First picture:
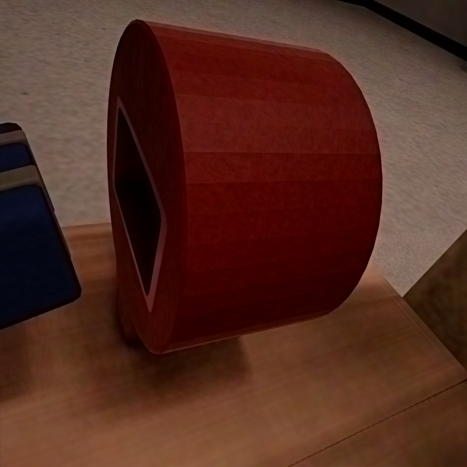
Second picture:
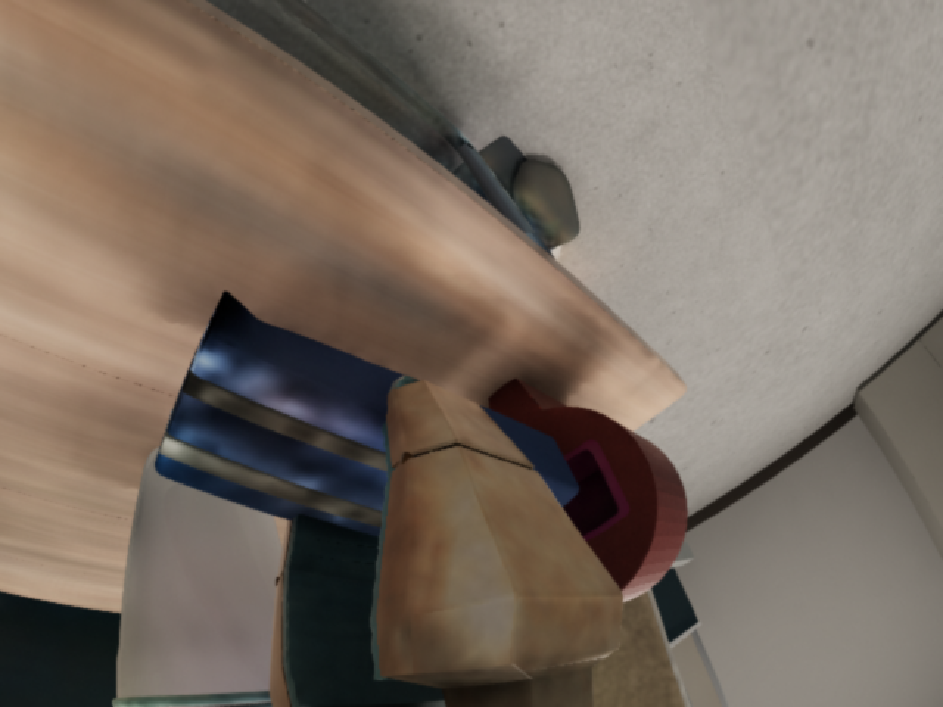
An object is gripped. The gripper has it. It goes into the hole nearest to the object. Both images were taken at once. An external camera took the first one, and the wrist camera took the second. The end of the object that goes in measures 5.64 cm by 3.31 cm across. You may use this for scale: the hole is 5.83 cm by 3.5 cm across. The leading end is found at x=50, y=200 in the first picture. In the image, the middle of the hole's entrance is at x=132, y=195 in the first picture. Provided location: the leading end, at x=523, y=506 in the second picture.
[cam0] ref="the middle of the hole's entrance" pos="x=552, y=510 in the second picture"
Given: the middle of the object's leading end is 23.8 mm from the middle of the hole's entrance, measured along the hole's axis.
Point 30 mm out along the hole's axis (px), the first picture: x=26, y=199
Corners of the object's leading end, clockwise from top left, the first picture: x=18, y=114, x=51, y=200, x=87, y=299, x=48, y=200
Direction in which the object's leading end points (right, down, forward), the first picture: [0.87, -0.33, 0.37]
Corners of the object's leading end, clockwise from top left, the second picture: x=474, y=514, x=554, y=436, x=585, y=494, x=492, y=572
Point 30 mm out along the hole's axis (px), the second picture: x=516, y=505
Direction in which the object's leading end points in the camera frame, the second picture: [0.76, 0.40, 0.51]
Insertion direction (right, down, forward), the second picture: [0.62, 0.33, 0.71]
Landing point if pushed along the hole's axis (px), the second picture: x=551, y=510
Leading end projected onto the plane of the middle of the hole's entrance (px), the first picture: x=132, y=197

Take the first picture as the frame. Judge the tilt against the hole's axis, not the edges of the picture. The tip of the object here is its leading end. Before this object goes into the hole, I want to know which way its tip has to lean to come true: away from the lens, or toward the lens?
Away from the lens

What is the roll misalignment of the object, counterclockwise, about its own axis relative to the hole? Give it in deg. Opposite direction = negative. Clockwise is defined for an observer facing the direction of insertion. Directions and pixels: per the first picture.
9

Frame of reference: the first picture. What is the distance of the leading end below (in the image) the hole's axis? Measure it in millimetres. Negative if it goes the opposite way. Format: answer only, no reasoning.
0

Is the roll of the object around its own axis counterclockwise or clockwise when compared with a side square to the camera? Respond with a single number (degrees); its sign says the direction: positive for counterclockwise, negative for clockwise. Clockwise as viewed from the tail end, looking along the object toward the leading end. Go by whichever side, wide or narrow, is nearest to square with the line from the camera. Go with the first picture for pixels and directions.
-30

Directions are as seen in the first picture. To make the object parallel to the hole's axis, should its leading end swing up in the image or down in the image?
Down

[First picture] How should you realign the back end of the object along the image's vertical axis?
Tilt it up
